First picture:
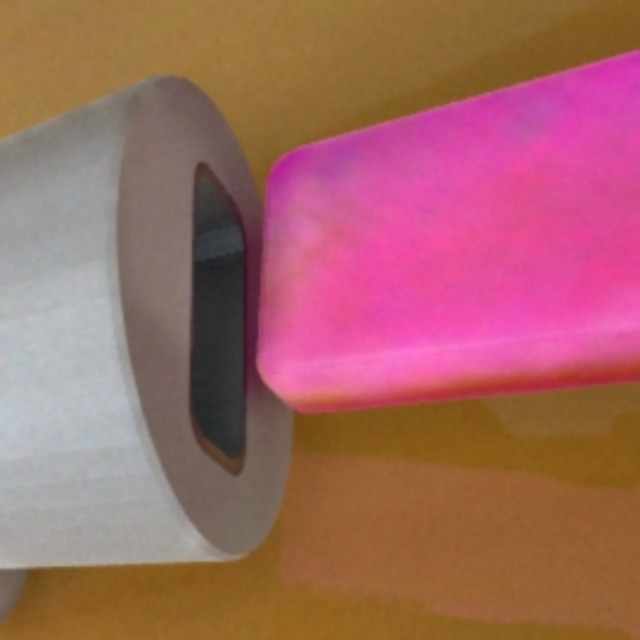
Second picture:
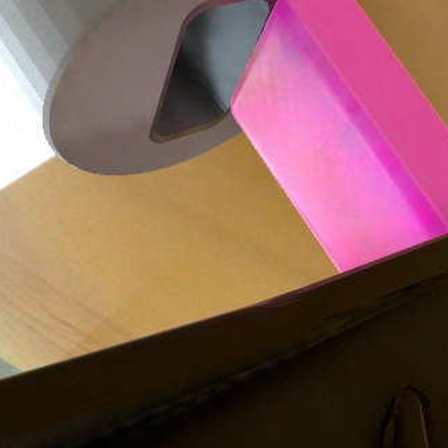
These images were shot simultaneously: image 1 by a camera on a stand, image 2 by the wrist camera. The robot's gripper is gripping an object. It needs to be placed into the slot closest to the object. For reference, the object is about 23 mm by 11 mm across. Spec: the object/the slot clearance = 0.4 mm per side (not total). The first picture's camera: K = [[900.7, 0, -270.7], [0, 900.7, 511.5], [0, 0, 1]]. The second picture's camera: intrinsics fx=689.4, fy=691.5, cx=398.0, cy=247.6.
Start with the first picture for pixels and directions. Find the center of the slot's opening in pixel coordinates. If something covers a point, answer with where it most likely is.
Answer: (220,318)
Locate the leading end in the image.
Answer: (272,287)
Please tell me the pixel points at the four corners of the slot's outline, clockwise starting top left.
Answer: (197,164), (244,228), (243,469), (191,426)
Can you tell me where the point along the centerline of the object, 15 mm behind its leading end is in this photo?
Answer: (483,247)
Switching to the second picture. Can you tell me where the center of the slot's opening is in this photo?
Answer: (209,72)
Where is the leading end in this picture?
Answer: (277,41)
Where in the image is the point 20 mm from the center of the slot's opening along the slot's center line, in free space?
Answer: (299,196)
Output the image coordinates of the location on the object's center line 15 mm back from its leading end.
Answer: (343,136)
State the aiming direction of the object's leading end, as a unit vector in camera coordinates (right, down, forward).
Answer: [-0.57, -0.81, 0.11]
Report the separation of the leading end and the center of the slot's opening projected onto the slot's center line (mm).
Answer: 2
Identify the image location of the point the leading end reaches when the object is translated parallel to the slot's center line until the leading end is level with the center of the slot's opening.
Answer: (268,30)
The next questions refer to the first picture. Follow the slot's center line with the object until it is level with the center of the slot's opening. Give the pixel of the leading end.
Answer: (248,292)
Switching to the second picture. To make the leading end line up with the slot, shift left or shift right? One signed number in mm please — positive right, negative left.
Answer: -9
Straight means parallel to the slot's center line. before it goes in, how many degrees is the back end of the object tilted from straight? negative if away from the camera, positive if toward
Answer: -2°
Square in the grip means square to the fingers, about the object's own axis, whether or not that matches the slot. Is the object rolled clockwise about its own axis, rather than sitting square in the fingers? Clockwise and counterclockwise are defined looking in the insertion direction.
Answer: No
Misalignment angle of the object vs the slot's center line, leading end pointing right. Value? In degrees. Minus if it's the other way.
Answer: 1
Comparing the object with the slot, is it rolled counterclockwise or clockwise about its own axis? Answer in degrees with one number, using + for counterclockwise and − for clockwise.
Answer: 1
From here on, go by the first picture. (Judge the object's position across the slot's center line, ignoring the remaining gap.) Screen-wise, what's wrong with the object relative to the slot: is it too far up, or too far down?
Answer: It's too far up on the screen.
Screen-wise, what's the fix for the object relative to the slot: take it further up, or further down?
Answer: Take it further down on the screen.
